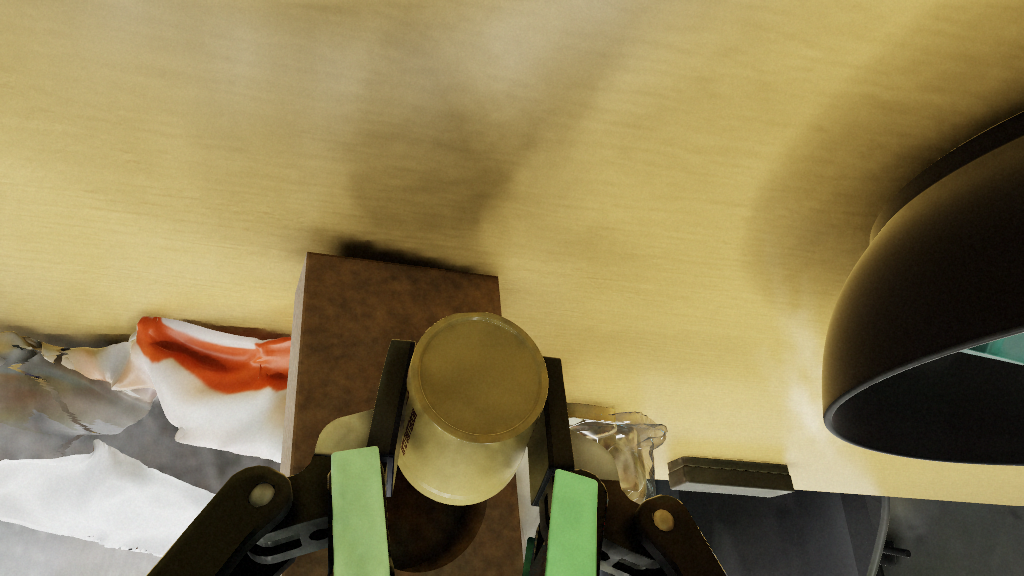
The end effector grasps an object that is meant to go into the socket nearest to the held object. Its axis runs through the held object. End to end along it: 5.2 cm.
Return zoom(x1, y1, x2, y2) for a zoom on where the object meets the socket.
zoom(280, 166, 690, 576)
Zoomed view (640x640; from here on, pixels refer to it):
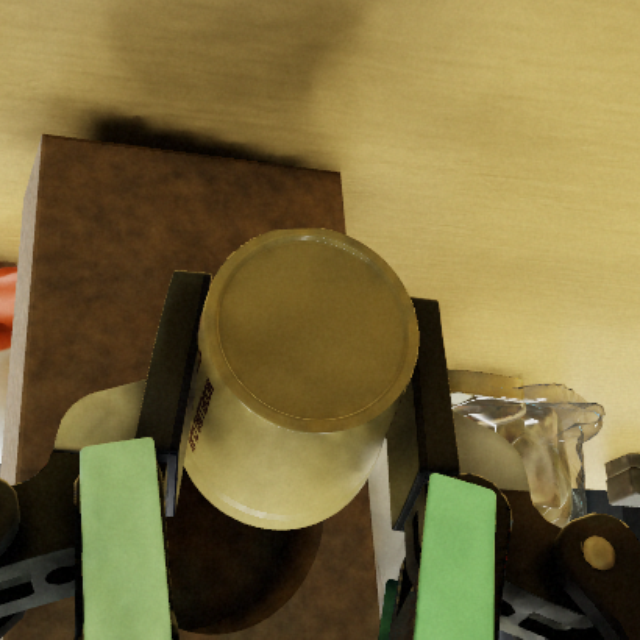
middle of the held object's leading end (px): (279, 417)
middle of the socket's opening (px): (221, 501)
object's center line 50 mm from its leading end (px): (312, 319)
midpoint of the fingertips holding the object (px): (300, 309)
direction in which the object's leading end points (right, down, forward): [-0.20, 0.56, 0.81]
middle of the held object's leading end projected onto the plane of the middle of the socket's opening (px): (252, 429)
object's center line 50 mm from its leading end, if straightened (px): (387, 367)
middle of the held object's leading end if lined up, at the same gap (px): (247, 494)
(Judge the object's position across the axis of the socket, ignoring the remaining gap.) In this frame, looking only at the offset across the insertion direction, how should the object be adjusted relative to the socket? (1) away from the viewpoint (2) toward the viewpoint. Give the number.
2
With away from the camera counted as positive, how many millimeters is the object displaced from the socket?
12 mm
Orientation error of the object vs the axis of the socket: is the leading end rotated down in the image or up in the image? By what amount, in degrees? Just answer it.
down, 13°
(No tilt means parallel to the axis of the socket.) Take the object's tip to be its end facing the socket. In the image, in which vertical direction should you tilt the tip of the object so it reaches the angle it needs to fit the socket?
Up
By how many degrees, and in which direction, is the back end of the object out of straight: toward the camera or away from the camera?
11°, toward the camera
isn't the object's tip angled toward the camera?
no
